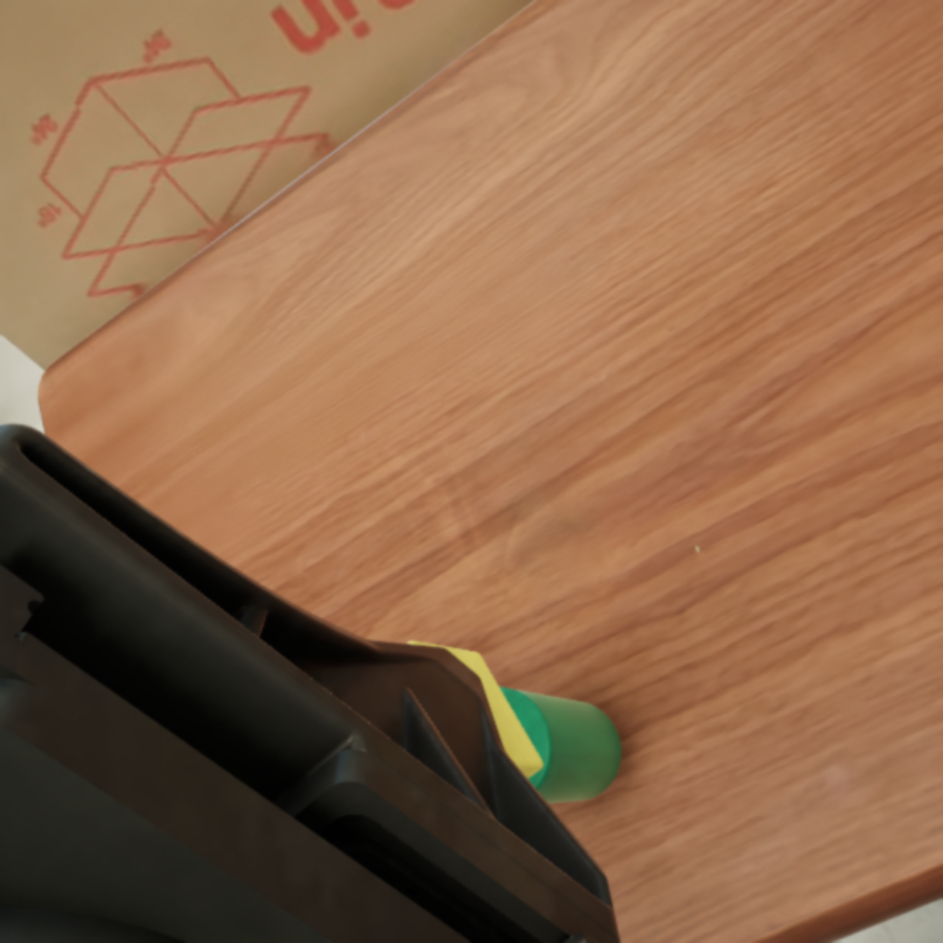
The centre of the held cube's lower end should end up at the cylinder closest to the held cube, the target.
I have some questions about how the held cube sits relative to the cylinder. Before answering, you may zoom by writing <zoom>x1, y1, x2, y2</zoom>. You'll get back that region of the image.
<zoom>320, 650, 590, 920</zoom>
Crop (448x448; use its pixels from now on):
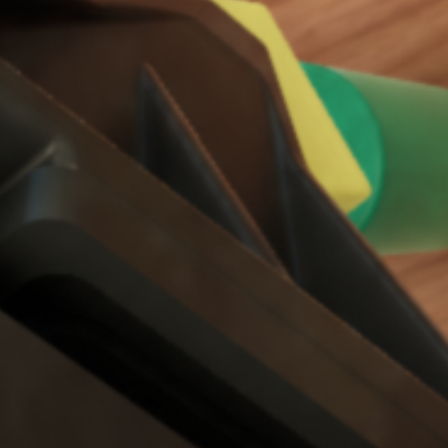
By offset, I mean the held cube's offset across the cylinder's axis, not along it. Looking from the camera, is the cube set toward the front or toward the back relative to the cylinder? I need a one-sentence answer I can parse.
It is set toward the front.
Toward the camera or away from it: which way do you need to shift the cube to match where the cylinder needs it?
Away
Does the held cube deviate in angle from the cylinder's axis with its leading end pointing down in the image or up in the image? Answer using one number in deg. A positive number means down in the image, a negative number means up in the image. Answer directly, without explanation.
-1
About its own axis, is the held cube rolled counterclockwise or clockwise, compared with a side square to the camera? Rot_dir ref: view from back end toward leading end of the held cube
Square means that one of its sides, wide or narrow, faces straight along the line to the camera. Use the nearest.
counterclockwise
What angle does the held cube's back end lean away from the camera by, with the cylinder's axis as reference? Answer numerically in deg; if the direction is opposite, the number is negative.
+5
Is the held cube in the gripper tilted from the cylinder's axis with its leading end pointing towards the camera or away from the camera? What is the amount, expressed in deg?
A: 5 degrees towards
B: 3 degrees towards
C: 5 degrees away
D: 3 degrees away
A
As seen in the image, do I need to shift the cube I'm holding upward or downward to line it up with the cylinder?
downward
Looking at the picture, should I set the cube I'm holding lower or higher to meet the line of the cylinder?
lower
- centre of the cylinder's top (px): (291, 160)
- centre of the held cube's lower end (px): (243, 154)
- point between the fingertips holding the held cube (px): (137, 96)
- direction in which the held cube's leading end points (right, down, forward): [0.51, 0.24, 0.83]
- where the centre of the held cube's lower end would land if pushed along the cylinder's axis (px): (309, 156)
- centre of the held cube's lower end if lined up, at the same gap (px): (224, 159)
